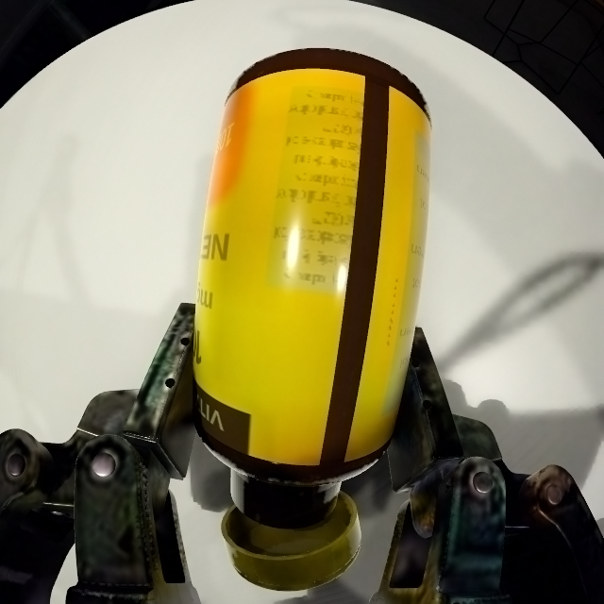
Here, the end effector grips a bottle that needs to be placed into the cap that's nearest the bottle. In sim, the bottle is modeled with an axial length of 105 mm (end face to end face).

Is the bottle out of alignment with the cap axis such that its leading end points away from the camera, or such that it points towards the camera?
away
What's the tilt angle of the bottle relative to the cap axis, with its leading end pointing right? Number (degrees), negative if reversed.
-13
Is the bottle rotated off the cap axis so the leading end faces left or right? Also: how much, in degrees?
left, 13°
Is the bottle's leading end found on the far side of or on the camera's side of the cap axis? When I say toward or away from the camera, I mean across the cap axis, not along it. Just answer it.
far side
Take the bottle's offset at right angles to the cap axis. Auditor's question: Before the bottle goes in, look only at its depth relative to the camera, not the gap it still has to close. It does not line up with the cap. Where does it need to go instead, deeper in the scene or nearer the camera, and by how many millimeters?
Nearer the camera, 2.0 mm
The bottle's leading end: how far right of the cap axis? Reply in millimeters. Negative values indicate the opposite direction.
0.4
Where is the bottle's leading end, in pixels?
[284, 491]
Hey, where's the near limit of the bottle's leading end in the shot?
[289, 529]
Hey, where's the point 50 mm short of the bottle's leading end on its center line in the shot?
[304, 323]
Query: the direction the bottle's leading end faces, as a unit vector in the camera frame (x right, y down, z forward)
[-0.11, 0.99, 0.10]
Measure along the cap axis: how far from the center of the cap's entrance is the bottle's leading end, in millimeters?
7.9 mm
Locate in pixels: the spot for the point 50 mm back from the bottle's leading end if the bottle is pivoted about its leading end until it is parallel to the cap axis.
[255, 320]
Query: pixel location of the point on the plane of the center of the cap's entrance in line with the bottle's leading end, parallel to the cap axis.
[288, 512]
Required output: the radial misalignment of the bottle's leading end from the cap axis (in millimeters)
2.0 mm
